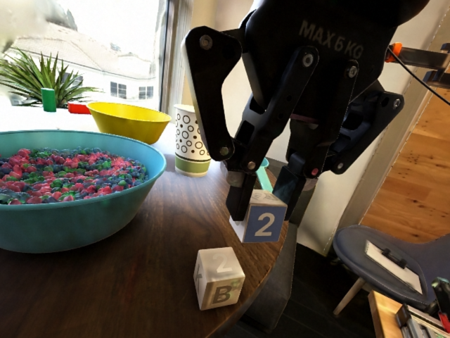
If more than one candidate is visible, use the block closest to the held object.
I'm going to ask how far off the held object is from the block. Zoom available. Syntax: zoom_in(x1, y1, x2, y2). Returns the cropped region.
zoom_in(150, 130, 310, 290)
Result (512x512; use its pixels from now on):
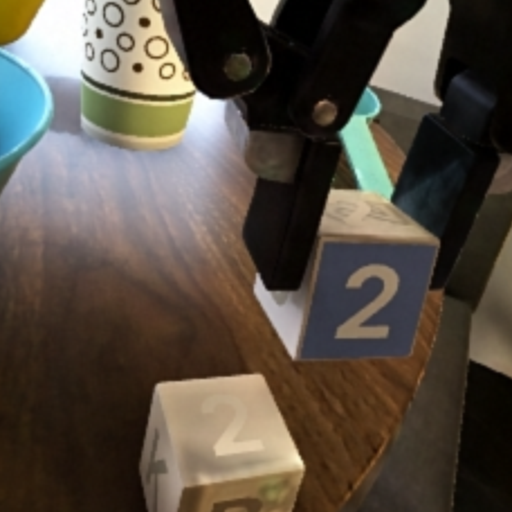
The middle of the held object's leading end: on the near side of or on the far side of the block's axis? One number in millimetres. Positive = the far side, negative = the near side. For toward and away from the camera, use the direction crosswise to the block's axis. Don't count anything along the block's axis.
14.7
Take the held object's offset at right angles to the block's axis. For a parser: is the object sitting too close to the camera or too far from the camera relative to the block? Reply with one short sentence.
It is too far from the camera.
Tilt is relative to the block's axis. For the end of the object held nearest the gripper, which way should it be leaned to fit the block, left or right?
right
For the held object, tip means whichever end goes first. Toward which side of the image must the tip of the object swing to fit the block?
Left
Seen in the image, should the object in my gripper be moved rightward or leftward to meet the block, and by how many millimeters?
Leftward, 16.3 mm
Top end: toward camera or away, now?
away
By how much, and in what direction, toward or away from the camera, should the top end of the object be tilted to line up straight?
7° toward the camera
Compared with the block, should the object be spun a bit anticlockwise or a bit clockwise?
anticlockwise
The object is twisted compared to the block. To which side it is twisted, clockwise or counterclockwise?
Clockwise
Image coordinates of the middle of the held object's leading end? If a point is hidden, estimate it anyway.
(327, 323)
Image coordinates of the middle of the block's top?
(227, 422)
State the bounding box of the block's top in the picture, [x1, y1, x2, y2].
[154, 371, 308, 488]
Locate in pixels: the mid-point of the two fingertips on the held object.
(339, 266)
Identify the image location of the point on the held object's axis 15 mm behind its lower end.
(339, 267)
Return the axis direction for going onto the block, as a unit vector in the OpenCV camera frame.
[-0.20, 0.91, 0.35]
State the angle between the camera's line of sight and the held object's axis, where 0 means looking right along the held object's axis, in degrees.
61
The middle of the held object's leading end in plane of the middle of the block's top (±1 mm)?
no
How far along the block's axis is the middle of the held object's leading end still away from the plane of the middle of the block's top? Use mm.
24.8 mm
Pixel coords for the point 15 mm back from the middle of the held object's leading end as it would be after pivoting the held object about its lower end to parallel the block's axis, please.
(343, 272)
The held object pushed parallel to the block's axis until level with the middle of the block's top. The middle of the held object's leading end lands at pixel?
(303, 402)
